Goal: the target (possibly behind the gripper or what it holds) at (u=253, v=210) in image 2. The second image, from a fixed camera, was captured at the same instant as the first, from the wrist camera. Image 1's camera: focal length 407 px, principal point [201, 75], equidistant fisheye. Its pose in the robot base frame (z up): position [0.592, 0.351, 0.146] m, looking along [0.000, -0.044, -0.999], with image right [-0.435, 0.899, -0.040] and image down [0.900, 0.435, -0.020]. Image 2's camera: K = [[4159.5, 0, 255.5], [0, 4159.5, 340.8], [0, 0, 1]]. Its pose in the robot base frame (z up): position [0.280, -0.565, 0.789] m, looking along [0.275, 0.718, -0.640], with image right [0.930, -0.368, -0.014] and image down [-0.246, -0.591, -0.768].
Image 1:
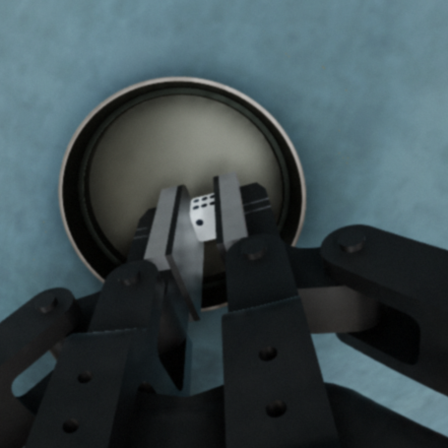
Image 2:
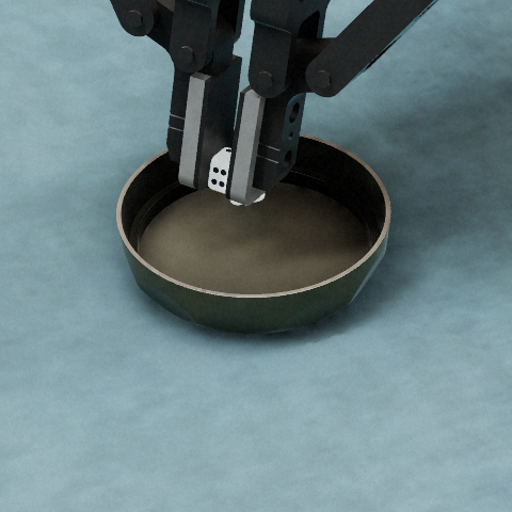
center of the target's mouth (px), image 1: [178, 204]
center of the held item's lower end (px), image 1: [209, 207]
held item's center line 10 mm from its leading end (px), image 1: [209, 225]
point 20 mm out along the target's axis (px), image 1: [172, 225]
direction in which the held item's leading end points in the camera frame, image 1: [0.02, -0.22, 0.98]
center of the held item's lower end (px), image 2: [227, 188]
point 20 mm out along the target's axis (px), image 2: [252, 157]
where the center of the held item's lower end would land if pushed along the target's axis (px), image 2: [228, 197]
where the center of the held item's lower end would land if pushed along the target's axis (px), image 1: [210, 204]

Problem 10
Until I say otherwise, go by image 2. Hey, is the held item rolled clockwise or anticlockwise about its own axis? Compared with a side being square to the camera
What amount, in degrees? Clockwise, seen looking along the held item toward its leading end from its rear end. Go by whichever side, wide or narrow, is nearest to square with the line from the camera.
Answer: clockwise, 21°

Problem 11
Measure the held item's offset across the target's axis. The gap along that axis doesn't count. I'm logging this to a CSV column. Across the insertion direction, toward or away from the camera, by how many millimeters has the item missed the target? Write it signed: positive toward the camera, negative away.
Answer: -6.6

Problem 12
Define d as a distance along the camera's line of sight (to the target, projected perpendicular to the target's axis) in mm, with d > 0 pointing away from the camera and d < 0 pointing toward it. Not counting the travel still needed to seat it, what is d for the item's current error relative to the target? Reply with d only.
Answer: 6.6

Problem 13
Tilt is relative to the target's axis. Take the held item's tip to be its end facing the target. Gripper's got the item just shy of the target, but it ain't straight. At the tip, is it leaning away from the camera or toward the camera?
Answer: Toward

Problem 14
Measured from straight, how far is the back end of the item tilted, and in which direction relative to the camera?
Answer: 11°, away from the camera

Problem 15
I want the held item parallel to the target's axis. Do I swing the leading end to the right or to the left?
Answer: right

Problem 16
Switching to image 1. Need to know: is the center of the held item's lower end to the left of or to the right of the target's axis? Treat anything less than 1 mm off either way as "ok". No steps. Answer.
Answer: right

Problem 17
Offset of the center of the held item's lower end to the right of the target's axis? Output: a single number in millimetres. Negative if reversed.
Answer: 9.8
